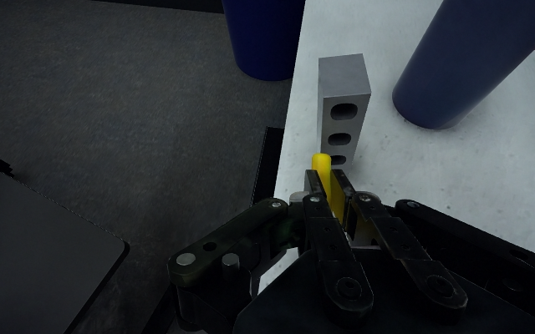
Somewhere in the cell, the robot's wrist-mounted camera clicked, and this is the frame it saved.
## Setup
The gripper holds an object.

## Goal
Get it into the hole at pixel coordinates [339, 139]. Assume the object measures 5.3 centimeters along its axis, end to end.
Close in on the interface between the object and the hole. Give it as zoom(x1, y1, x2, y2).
zoom(270, 100, 370, 200)
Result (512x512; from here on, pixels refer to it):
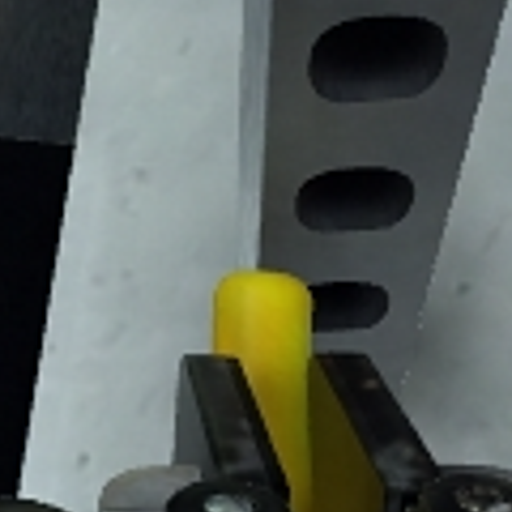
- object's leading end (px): [262, 278]
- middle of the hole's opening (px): [353, 202]
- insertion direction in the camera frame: [0.01, -0.88, 0.48]
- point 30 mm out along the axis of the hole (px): [383, 416]
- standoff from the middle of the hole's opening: 6.0 mm
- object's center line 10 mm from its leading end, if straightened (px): [269, 346]
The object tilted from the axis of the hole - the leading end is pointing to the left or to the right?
right
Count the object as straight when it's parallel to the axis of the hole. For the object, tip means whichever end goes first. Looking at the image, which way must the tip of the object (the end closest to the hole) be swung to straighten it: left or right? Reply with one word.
left
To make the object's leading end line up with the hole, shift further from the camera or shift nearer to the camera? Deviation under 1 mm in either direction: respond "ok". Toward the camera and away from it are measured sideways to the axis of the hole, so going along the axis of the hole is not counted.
nearer
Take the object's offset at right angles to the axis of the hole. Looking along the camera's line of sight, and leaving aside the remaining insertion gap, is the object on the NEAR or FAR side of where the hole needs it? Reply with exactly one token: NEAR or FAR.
FAR
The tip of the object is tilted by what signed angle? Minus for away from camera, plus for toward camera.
+12°
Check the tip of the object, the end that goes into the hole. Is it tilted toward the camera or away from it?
Toward the camera
